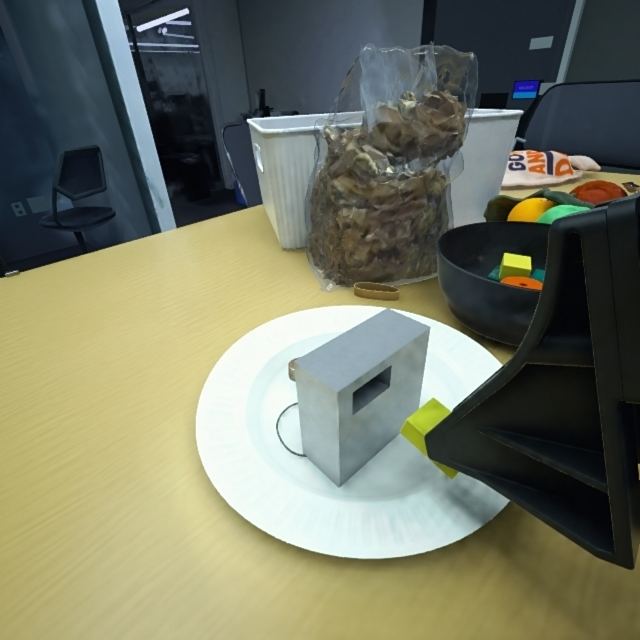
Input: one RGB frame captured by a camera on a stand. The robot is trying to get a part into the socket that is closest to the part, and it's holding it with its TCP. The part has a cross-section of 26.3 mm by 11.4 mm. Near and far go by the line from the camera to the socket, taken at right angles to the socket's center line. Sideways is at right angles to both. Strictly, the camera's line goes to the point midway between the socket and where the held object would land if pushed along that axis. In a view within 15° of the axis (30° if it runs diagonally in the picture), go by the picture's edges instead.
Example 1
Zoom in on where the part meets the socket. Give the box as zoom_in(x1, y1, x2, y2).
zoom_in(330, 320, 460, 450)
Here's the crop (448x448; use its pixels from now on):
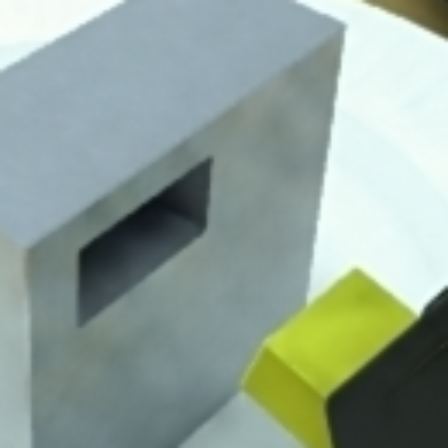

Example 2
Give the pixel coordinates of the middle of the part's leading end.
(298, 323)

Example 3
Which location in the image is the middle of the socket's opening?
(146, 240)

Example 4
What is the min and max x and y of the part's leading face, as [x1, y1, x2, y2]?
[236, 262, 357, 387]

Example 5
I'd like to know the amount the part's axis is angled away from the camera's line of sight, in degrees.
81

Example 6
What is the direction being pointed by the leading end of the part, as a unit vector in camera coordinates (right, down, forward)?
[-0.67, -0.56, 0.49]

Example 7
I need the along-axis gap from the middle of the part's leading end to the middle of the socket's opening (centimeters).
2.4

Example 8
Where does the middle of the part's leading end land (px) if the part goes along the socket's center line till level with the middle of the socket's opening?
(177, 246)

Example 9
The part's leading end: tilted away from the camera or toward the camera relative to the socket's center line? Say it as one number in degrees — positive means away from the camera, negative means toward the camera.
-11

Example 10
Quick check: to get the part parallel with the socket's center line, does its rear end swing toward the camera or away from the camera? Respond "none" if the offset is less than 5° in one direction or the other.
Toward

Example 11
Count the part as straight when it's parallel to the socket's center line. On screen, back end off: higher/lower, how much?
Lower, 9°

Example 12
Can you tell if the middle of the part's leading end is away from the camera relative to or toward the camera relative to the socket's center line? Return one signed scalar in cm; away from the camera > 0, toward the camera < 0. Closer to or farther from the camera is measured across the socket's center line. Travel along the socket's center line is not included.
+1.0

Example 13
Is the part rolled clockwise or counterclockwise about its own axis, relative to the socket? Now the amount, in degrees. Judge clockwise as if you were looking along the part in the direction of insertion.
7° clockwise
